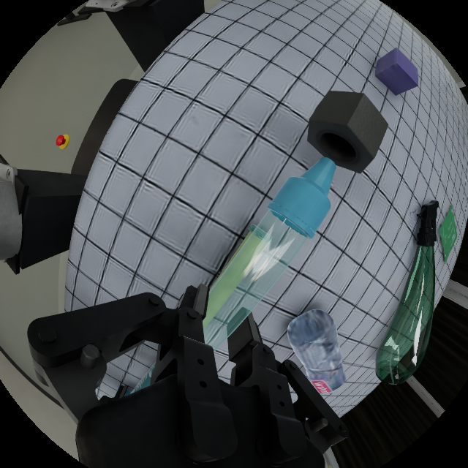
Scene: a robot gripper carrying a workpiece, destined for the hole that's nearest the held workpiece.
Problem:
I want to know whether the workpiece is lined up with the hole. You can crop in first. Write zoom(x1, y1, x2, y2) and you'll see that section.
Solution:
zoom(240, 110, 400, 270)
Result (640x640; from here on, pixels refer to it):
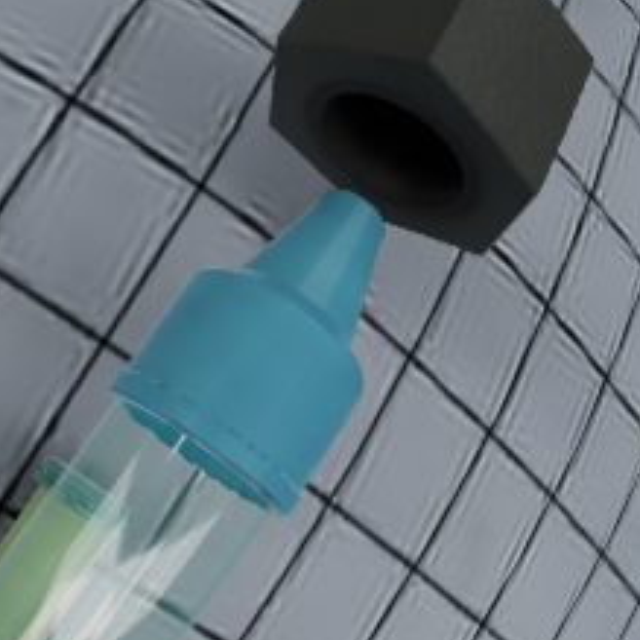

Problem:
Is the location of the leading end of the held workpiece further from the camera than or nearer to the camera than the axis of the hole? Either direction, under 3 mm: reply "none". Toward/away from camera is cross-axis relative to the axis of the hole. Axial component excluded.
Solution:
none

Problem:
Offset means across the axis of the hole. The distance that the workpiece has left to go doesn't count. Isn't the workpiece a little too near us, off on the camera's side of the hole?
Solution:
Yes

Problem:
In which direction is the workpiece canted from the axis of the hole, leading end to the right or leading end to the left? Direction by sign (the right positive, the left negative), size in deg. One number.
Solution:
1
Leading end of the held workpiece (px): (356, 210)
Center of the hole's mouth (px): (390, 152)
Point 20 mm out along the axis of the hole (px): (338, 240)
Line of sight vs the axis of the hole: 58°
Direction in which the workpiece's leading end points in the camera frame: [0.57, -0.81, -0.12]
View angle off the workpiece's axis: 63°
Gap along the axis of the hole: 14.4 mm
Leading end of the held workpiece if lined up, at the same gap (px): (354, 214)
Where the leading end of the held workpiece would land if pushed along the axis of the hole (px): (393, 147)
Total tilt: 1°
